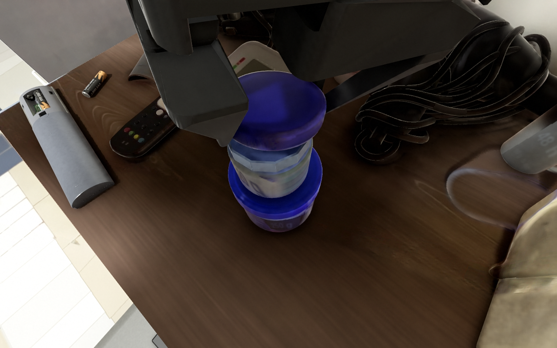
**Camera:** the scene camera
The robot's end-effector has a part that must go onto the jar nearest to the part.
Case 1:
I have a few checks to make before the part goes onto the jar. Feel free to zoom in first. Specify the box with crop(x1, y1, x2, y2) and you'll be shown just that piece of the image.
crop(180, 20, 360, 200)
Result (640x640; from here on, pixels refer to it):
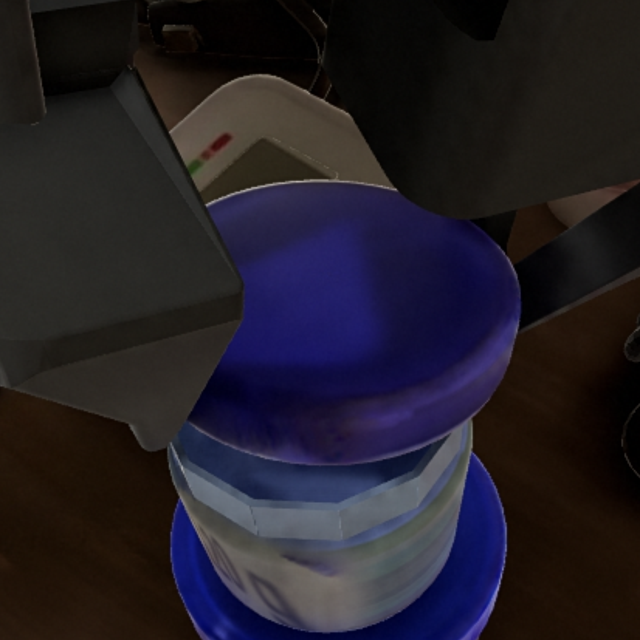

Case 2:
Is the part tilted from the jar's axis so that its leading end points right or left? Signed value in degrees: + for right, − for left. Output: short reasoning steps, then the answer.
Leading end at [325, 343]
10 mm back along its center line: [327, 292]
If it were straight, that would be at [321, 300]
The difference has a component of 7.2 px right
At about 6.46 px/mm, that's 7.2 / 6.46 = 1.1 mm
Its tail end leans asin(1.1 / 10) = 6° that way, so its leading end points left
Answer: -6

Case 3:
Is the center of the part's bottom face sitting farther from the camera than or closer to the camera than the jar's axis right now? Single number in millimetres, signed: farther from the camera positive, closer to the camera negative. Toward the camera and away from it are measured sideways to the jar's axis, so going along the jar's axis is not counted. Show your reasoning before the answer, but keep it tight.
Leading end at [325, 343], jar at [311, 376]
Gap along the axis ≈ 6.4 mm
Pushed straight on, it lands at [327, 368]
Its miss has a component of 5.7 px farther from the camera
Scale that way ≈ 4.62 px/mm
Offset = 5.7 / 4.62 = 1.2 mm
Answer: +1.2

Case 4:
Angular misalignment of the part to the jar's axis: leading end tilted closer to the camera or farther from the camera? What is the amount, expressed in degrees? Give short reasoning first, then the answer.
If it were straight, the part would be seen about 41° from end-on
It's seen about 51° from end-on
Its tail end leans 51 - 41 = 10° farther from the camera, so its leading end points closer to the camera
Answer: closer, 10°
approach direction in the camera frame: [0.04, 0.46, 0.89]
